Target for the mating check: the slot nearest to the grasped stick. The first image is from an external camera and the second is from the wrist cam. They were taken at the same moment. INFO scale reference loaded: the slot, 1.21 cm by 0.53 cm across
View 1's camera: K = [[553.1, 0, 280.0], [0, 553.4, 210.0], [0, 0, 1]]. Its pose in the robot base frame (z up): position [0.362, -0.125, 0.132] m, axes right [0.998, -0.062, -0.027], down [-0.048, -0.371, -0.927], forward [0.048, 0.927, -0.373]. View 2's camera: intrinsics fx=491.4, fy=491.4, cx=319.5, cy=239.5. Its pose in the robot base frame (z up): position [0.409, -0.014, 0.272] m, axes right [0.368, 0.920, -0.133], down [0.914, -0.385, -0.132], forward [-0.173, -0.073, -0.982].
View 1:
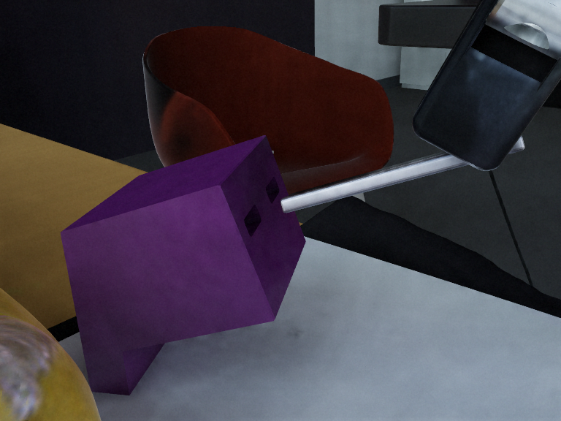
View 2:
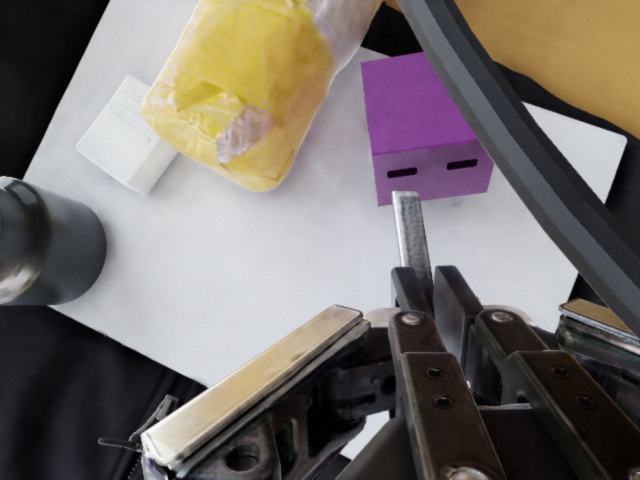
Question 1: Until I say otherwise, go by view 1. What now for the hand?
Twist the grasped stick 13° counterclockwise, as seen from its back end. Move the grasped stick 2 mm toward the bottom of the picture and 1 mm to the far side. Then push it straight in.

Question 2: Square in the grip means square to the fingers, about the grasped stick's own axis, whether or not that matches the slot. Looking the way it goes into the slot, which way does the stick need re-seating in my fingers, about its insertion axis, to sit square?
Counterclockwise

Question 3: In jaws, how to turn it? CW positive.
-5°
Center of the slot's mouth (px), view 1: [252, 220]
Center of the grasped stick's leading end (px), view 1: [286, 203]
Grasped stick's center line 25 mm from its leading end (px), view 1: [378, 178]
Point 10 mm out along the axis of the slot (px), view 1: [286, 211]
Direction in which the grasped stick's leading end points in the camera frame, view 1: [-0.91, 0.24, 0.33]
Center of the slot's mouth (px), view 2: [402, 172]
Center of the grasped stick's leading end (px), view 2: [404, 192]
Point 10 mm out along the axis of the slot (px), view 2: [405, 193]
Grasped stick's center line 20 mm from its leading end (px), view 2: [411, 237]
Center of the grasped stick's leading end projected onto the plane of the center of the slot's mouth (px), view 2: [401, 170]
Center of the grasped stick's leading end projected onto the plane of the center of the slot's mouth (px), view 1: [249, 213]
